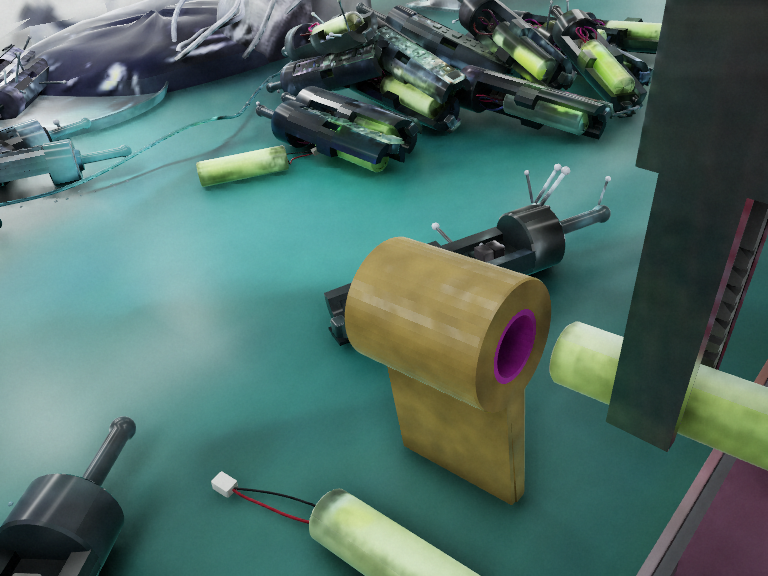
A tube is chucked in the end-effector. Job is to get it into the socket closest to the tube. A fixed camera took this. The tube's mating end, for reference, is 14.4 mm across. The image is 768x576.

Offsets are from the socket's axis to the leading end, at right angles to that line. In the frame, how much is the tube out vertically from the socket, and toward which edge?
3.0 mm, toward the top edge
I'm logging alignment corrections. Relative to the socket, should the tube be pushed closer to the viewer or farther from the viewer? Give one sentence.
It should be pushed closer to the viewer.
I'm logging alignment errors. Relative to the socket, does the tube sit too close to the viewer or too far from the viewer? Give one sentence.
It sits too far from the viewer.
